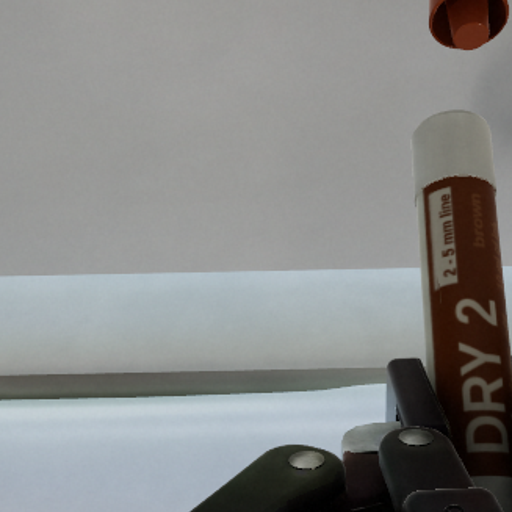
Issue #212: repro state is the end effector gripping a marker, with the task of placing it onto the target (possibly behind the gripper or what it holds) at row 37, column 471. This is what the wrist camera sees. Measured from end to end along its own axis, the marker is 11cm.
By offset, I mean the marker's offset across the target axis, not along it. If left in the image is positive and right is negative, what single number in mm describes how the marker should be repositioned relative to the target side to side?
-7.2 mm
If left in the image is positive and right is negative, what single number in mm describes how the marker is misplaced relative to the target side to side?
+7.2 mm
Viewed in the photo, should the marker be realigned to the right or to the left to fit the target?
Right
